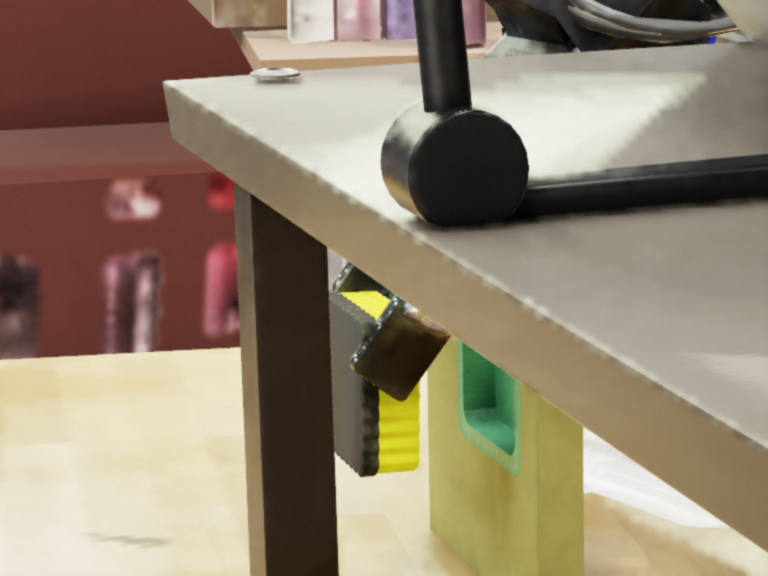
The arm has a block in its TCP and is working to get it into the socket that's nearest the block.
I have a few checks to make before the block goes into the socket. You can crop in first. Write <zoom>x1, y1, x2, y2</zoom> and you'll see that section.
<zoom>250, 240, 580, 570</zoom>
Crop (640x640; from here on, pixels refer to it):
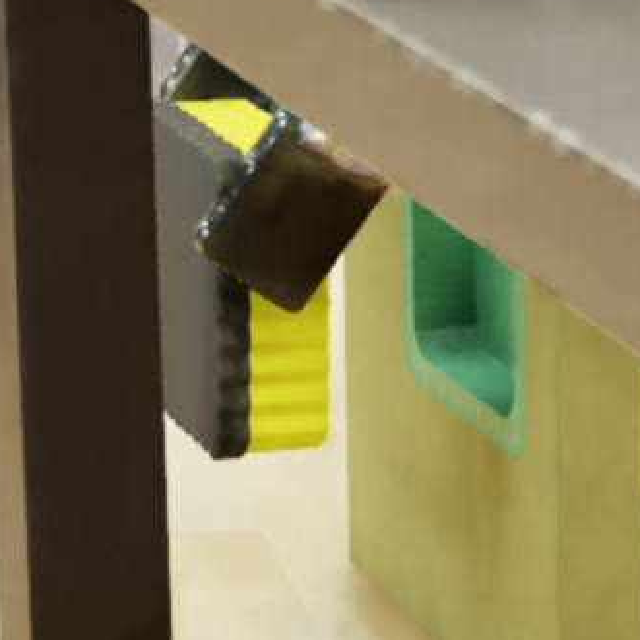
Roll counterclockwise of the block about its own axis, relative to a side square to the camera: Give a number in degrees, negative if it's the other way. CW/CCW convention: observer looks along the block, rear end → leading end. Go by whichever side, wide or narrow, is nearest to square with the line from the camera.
-14
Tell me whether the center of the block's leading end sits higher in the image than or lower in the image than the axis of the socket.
Lower
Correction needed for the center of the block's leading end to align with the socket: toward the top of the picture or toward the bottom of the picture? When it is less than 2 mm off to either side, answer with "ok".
Up
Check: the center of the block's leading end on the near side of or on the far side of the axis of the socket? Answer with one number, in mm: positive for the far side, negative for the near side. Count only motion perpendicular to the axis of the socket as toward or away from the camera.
-0.1
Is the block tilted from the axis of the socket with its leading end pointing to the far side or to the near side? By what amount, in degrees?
0 degrees
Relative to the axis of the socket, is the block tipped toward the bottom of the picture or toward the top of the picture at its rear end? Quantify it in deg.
1 degree up
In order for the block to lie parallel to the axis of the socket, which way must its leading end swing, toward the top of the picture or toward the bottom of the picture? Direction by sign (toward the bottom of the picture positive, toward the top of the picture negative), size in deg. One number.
-1
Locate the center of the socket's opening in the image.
(460, 237)
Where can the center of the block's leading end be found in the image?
(286, 269)
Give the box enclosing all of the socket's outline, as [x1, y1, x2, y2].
[409, 58, 514, 425]
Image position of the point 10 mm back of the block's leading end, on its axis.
(228, 273)
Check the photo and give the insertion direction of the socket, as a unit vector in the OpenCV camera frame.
[0.96, -0.08, 0.27]
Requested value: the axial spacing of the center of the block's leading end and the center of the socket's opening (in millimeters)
31.1
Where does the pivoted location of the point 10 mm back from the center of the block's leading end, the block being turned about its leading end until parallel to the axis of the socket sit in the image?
(228, 274)
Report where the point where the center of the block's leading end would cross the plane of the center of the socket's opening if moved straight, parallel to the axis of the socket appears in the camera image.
(462, 253)
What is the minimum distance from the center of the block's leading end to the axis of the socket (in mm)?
2.7
